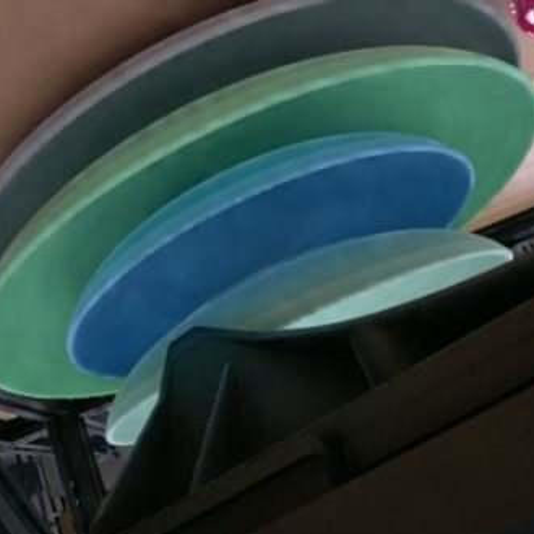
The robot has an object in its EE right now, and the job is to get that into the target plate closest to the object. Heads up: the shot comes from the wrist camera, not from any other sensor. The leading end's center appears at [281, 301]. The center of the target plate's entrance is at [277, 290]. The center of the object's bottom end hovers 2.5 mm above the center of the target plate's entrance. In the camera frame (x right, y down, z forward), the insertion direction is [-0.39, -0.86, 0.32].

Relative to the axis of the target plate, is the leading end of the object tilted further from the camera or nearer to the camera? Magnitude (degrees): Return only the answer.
0°
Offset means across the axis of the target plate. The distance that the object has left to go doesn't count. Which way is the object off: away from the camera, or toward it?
away
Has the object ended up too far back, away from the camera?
Yes
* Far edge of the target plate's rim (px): [294, 328]
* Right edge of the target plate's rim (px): [461, 202]
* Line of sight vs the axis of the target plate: 73°
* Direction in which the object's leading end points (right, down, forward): [-0.39, -0.87, 0.31]
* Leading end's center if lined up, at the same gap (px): [279, 295]
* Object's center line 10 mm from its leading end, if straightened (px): [289, 318]
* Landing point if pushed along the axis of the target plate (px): [279, 297]
